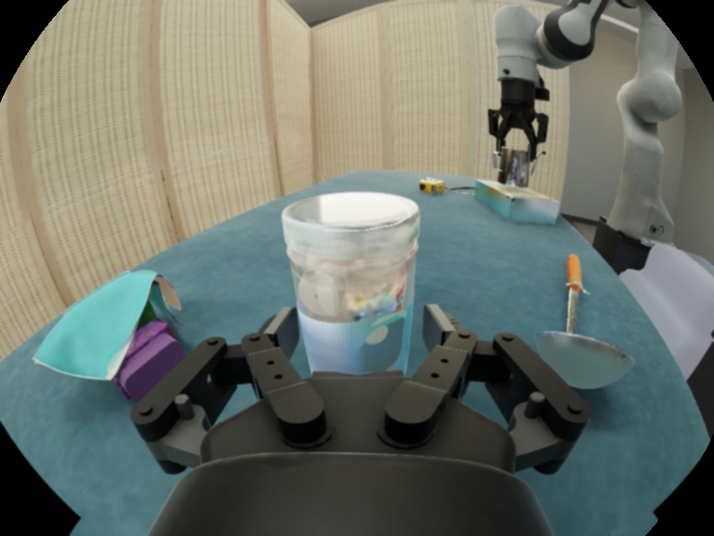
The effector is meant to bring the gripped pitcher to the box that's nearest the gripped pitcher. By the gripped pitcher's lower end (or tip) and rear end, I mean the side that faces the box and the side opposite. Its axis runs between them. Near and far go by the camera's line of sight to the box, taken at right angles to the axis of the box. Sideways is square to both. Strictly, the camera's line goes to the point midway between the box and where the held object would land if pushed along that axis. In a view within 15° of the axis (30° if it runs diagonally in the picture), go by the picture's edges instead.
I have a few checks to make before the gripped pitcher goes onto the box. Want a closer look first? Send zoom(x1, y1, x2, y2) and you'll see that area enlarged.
zoom(440, 90, 610, 260)
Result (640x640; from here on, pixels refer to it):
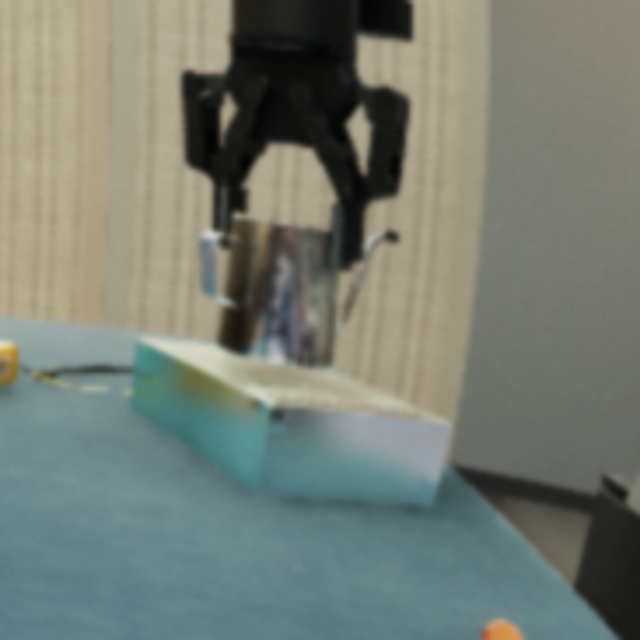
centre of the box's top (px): [282, 374]
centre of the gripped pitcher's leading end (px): [274, 356]
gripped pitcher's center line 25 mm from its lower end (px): [279, 314]
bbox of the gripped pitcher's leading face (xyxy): [216, 343, 331, 370]
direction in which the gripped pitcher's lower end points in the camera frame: [0.03, 0.88, 0.47]
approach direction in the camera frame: [0.03, 0.89, 0.46]
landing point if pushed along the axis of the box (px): [272, 372]
